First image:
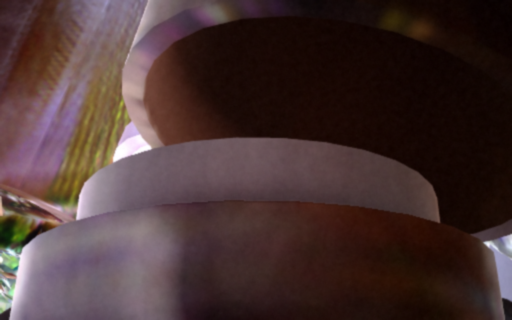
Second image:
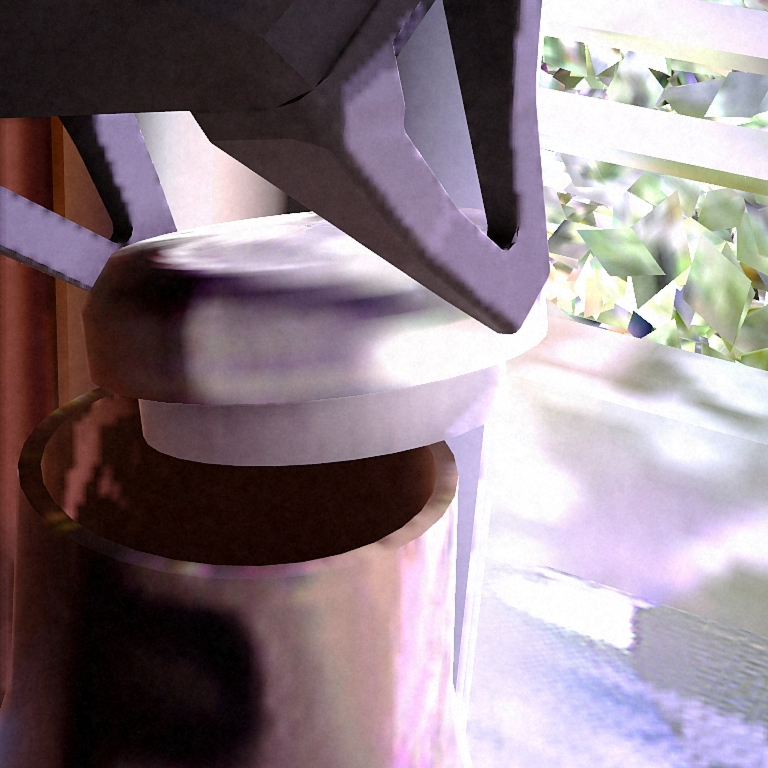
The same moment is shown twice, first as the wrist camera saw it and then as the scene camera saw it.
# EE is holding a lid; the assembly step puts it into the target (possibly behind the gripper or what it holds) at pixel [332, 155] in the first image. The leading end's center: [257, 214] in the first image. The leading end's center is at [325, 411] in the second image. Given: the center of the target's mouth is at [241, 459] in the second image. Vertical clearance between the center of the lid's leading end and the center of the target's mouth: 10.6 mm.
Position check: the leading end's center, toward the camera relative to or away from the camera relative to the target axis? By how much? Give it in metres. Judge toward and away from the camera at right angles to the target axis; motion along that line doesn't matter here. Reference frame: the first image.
Away, 0.0108 m
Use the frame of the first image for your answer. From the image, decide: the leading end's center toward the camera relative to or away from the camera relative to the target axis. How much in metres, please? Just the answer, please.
Away, 0.0108 m
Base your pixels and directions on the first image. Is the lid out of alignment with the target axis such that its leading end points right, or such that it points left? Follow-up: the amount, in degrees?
Left, 15°
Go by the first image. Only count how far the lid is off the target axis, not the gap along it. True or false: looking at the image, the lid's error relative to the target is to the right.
False
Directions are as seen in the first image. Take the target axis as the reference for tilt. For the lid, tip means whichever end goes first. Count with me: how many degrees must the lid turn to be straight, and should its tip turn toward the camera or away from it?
3 degrees, away from the camera.
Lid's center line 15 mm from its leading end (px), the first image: [257, 293]
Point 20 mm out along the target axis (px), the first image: [307, 257]
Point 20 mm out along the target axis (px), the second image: [244, 361]
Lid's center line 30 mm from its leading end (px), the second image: [309, 247]
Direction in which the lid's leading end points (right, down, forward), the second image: [0.09, 0.97, 0.24]
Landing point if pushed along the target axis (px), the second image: [322, 462]
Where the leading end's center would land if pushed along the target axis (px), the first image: [271, 167]
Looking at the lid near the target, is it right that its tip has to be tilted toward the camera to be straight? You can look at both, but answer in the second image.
No
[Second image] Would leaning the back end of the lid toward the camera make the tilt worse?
No
